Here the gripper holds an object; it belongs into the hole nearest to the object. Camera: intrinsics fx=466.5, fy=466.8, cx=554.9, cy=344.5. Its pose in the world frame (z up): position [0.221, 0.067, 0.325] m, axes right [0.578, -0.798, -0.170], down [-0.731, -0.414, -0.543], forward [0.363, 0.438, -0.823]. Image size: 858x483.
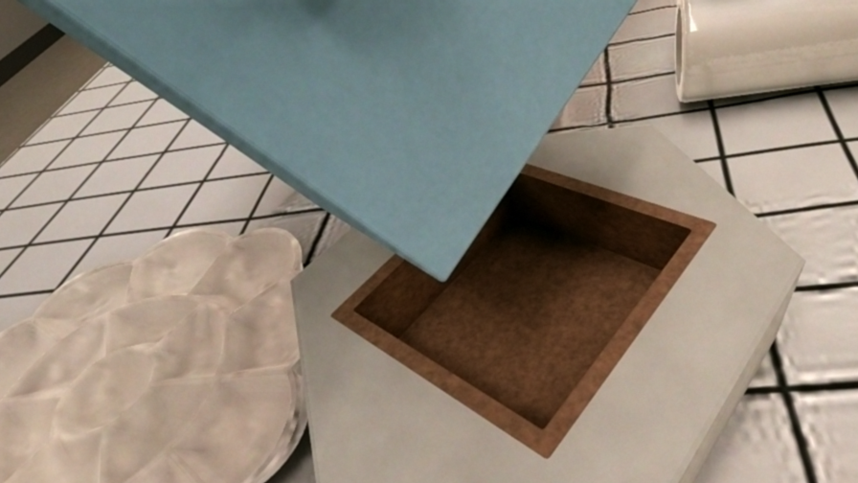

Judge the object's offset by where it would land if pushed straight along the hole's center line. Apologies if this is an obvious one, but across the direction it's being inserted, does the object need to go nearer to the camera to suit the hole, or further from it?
nearer
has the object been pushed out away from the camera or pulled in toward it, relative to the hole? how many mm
pushed out away from the camera, 13.7 mm
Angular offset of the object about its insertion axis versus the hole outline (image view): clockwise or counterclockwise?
clockwise
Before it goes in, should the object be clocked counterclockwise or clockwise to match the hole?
counterclockwise
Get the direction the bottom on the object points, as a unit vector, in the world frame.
[0.29, -0.23, -0.93]
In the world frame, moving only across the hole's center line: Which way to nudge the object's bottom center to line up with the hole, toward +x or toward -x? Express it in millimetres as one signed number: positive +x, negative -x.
-6.3
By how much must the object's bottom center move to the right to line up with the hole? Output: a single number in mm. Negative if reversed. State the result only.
+2.3
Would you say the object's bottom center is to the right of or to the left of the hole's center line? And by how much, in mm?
left, 2.3 mm
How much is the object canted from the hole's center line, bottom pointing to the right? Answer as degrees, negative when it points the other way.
+22
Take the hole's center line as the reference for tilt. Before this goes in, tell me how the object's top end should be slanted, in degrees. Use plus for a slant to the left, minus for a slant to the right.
-22°
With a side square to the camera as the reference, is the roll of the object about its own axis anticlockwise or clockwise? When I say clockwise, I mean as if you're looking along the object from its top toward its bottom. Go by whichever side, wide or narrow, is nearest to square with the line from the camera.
anticlockwise
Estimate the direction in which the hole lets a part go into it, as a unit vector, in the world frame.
[0.00, 0.00, -1.00]
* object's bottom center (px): [454, 116]
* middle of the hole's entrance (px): [518, 270]
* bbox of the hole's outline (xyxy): [351, 166, 692, 431]
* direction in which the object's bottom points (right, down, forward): [0.51, 0.39, 0.77]
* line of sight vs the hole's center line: 45°
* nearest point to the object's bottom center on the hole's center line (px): [474, 142]
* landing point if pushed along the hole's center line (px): [500, 243]
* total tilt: 22°
